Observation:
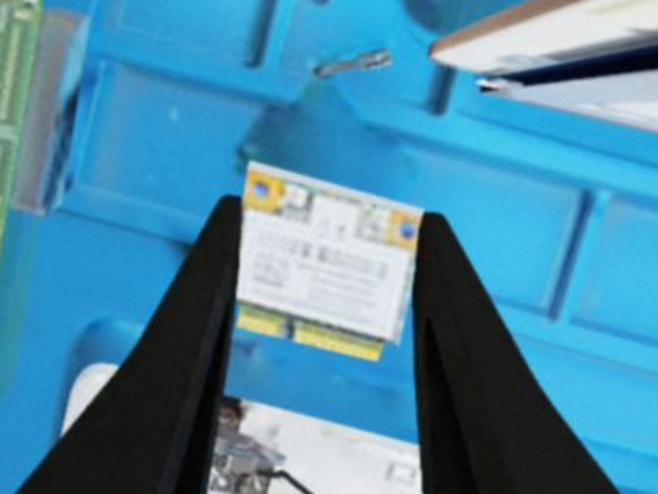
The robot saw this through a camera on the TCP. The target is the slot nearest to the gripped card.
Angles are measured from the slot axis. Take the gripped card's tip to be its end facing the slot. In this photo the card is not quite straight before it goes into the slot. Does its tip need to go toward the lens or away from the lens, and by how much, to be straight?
Away from the lens, 4°

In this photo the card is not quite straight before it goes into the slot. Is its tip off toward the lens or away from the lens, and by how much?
Toward the lens, 4°

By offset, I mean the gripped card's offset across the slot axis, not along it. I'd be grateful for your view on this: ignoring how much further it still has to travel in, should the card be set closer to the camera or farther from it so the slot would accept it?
closer

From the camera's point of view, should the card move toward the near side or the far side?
Toward the near side.

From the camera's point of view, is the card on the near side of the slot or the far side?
The far side.

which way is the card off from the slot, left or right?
left
